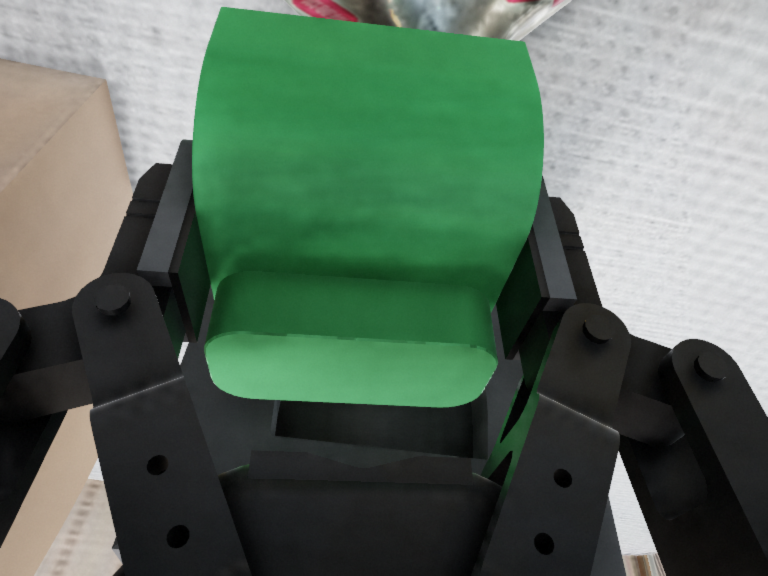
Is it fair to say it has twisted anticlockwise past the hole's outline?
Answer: Yes

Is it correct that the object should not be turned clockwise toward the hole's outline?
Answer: No

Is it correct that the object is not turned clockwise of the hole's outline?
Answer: Yes

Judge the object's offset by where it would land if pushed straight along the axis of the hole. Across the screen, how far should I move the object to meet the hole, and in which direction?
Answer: 12.5 mm to the right

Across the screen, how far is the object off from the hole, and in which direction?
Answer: 12.5 mm to the left

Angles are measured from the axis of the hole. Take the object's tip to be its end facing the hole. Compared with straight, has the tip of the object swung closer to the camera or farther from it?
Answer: farther

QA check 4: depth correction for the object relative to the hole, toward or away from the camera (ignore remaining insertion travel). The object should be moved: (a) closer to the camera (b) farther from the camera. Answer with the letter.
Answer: b

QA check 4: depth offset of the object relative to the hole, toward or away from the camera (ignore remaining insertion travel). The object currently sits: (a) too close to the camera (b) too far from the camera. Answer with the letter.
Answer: a

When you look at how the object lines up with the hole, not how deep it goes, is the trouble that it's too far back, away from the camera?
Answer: No
